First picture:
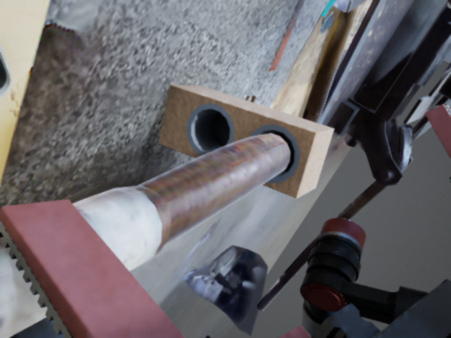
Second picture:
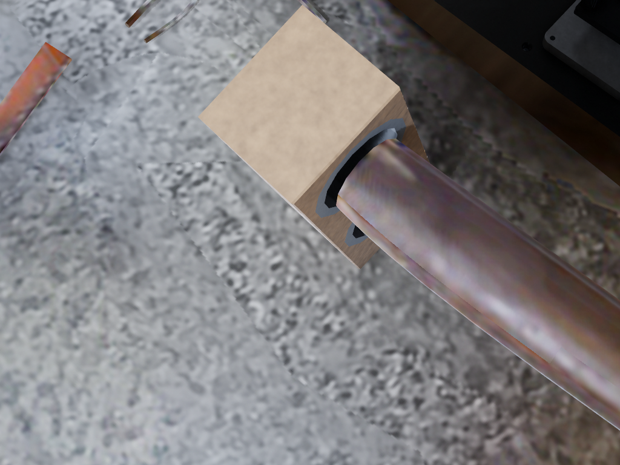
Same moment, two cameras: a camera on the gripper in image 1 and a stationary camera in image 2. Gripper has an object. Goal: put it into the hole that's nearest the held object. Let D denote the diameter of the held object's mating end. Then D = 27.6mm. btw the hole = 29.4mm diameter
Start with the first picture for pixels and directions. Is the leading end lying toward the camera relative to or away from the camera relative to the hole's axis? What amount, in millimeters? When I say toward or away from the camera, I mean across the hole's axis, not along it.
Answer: Toward, 0.2 mm
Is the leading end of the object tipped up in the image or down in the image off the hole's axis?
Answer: Up
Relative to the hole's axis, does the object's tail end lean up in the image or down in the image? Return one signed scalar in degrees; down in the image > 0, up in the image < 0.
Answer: +4
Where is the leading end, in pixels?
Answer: (270, 154)
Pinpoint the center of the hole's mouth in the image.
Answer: (271, 154)
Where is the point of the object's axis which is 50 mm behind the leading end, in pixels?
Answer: (234, 171)
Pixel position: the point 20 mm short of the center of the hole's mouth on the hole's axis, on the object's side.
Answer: (258, 157)
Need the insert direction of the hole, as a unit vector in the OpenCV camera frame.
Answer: [0.48, -0.14, 0.87]
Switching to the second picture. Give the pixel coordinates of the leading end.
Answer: (366, 174)
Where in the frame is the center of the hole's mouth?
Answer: (361, 168)
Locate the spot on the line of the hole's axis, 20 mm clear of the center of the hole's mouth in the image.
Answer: (412, 214)
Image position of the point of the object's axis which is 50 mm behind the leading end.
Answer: (506, 283)
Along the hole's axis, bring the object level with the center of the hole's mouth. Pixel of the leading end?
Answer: (360, 169)
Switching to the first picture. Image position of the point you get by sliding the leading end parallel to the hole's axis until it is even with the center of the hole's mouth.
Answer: (272, 153)
